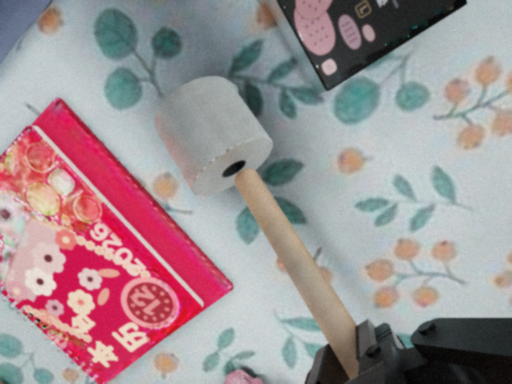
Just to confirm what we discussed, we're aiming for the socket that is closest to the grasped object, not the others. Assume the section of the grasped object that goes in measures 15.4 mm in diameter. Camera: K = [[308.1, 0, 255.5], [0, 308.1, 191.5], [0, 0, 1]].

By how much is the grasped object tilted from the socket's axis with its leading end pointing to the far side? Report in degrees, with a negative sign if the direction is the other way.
14

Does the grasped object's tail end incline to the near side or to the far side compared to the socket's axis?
near side

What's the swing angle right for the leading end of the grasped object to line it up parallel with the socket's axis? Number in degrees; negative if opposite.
-1

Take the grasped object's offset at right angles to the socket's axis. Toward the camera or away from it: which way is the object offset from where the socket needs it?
Toward

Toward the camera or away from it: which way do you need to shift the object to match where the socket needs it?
Away

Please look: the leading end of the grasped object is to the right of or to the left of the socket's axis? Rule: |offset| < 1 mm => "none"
right

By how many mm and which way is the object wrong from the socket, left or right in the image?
3 mm right

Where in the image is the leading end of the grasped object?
(242, 173)

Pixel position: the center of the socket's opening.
(234, 168)

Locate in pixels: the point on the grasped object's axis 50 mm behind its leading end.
(284, 239)

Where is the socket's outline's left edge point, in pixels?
(223, 176)

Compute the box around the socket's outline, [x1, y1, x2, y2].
[222, 160, 245, 176]

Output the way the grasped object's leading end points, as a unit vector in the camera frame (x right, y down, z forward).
[-0.47, -0.74, 0.48]

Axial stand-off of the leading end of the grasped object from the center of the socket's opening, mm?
8 mm

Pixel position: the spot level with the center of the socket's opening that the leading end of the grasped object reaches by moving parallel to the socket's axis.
(236, 163)
